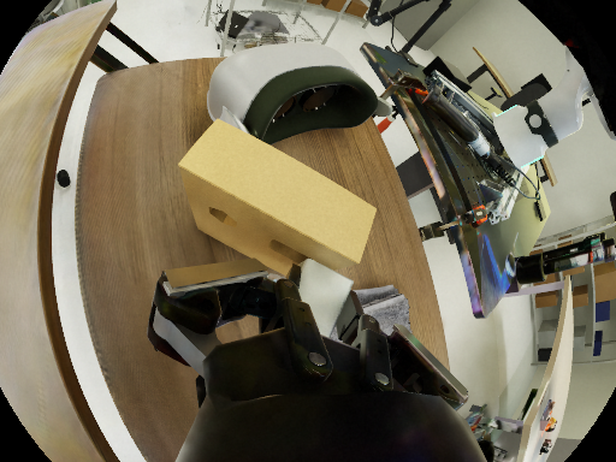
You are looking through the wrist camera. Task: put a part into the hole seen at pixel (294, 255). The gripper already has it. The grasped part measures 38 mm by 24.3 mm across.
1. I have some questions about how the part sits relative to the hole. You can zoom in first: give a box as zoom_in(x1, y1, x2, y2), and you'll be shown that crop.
zoom_in(270, 180, 480, 390)
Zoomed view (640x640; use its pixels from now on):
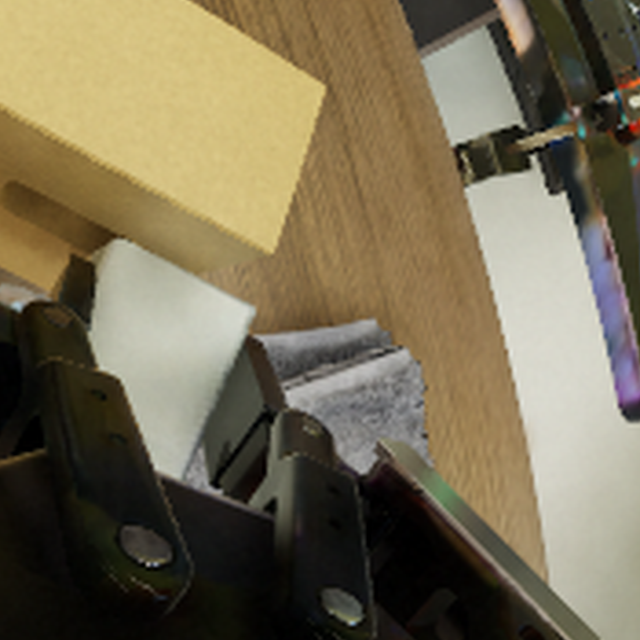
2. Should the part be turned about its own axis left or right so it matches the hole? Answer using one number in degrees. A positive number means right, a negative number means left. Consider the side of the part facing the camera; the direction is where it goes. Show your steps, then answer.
Across its leading end, its midline runs from (105, 239) to (238, 308)
Matched to the hole, that would run from (105, 239) to (238, 308)
So it's rolled about 0°
Final answer: 0
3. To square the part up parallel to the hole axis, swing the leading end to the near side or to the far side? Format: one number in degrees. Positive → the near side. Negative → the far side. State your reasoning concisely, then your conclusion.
If it were straight, the part would be seen about 74° from end-on
It's seen about 75° from end-on
Its rear end leans 75 - 74 = 1° to the far side, so its leading end points to the near side
Final answer: -1
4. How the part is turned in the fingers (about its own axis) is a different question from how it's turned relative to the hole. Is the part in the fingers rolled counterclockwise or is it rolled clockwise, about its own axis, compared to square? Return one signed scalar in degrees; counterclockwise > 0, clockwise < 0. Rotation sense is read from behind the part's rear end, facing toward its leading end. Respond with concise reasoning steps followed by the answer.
Across its leading end, its midline runs from (105, 239) to (238, 308)
Square in the fingers, that would run from (102, 241) to (242, 308)
So it's rolled about 7° clockwise
Final answer: -7
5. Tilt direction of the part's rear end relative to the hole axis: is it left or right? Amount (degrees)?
1° left
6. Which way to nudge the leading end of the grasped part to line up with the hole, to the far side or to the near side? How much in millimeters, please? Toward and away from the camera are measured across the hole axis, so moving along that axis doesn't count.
Can't tell exactly from this view: somewhere between 5.0 mm to the near side and 8.0 mm to the far side. I'd look again from closer, or from another side.
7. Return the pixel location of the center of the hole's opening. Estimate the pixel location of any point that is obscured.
(74, 230)
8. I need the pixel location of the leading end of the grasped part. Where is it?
(174, 275)
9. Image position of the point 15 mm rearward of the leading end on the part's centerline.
(150, 333)
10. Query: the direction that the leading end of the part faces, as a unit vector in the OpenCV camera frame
[0.39, -0.84, 0.37]
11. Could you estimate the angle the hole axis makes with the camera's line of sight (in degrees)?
74
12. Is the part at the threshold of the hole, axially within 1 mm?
yes
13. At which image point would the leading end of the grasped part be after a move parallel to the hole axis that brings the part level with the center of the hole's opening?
(174, 275)
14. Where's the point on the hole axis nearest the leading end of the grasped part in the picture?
(74, 231)
